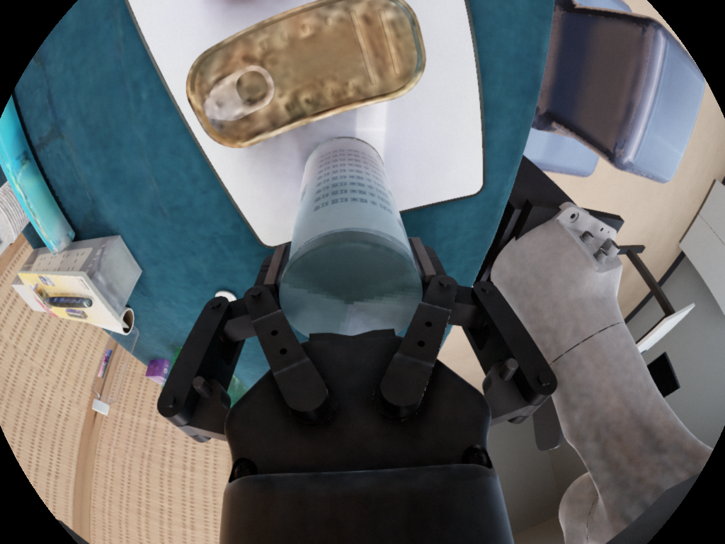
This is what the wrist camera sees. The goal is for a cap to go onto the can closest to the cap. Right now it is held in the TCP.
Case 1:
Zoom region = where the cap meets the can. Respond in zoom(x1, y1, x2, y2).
zoom(190, 120, 460, 390)
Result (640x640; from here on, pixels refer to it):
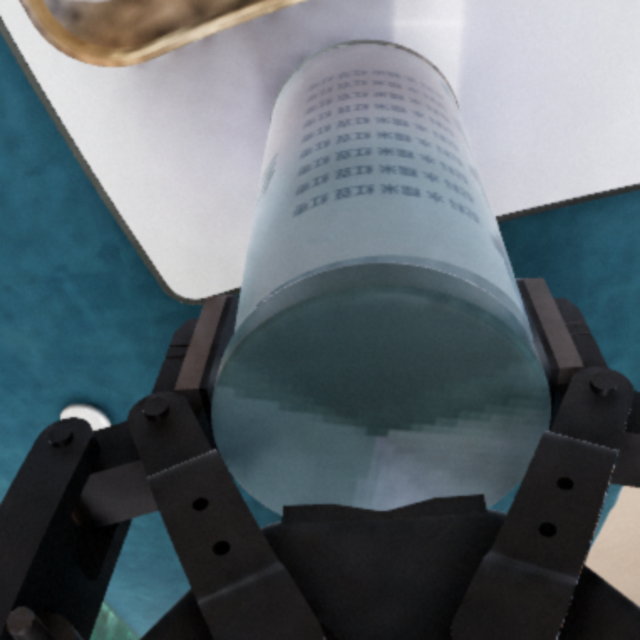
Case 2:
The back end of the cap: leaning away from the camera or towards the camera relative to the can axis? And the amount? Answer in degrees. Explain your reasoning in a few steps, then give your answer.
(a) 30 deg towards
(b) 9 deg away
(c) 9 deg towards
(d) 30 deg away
If it were straight, the cap would be seen about 51° from end-on
It's seen about 42° from end-on
Its back end leans 51 - 42 = 9° towards the camera, so its leading end points away from the camera
Answer: c
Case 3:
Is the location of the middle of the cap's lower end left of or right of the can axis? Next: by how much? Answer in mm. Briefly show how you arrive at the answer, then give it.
Leading end at (380, 404), can at (383, 376)
Gap along the axis ≈ 8.0 mm
Pushed straight on, it lands at (378, 374)
Its miss has a component of 5.1 px left
Scale that way ≈ 4.72 px/mm
Offset = 5.1 / 4.72 = 1.1 mm
Answer: left, 1.1 mm
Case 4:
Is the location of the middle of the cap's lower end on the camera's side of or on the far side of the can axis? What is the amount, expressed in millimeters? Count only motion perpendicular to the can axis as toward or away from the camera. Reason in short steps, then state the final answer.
Leading end at (380, 404), can at (383, 376)
Gap along the axis ≈ 8.0 mm
Pushed straight on, it lands at (378, 374)
Its miss has a component of 1.6 px towards the camera
Scale that way ≈ 3.11 px/mm
Offset = 1.6 / 3.11 = 0.5 mm
Answer: camera's side, 0.5 mm
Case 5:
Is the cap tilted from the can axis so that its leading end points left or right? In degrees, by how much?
right, 1 deg
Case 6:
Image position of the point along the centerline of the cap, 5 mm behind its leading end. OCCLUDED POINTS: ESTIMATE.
(381, 421)
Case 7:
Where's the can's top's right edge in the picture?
(534, 366)
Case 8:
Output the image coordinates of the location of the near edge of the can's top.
(376, 254)
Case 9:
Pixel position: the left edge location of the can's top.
(233, 385)
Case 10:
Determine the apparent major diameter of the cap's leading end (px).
323 px
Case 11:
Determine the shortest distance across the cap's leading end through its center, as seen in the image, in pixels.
246 px
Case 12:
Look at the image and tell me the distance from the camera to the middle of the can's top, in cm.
13.6 cm
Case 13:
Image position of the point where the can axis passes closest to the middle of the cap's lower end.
(385, 405)
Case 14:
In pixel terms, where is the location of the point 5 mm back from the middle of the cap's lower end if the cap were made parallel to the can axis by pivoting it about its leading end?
(381, 423)
